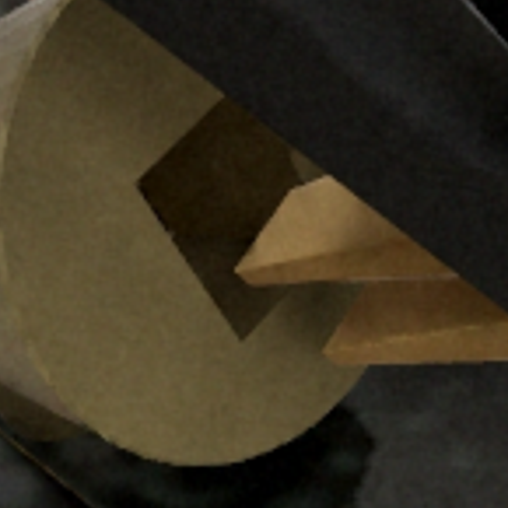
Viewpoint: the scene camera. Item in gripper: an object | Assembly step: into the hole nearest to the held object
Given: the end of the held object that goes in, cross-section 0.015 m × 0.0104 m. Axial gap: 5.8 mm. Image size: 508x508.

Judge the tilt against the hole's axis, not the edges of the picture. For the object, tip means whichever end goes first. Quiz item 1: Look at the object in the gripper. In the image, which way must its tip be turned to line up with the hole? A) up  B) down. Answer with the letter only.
A

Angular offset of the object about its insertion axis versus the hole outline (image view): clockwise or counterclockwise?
counterclockwise

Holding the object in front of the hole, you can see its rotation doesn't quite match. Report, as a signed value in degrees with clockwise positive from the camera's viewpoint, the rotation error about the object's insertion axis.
-8 degrees

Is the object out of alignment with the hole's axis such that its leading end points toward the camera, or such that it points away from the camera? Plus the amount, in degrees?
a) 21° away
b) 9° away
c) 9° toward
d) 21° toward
b

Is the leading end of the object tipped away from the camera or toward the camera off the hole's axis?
Away

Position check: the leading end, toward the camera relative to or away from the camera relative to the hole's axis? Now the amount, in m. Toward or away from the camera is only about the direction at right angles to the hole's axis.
0.005 m away

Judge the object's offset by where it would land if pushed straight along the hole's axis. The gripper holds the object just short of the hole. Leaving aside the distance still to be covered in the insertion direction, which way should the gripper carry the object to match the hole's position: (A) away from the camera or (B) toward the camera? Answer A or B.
B
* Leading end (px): [314, 278]
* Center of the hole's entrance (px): [243, 214]
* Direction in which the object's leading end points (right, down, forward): [-0.34, -0.04, 0.94]
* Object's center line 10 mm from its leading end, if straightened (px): [392, 286]
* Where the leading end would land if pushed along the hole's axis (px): [276, 275]
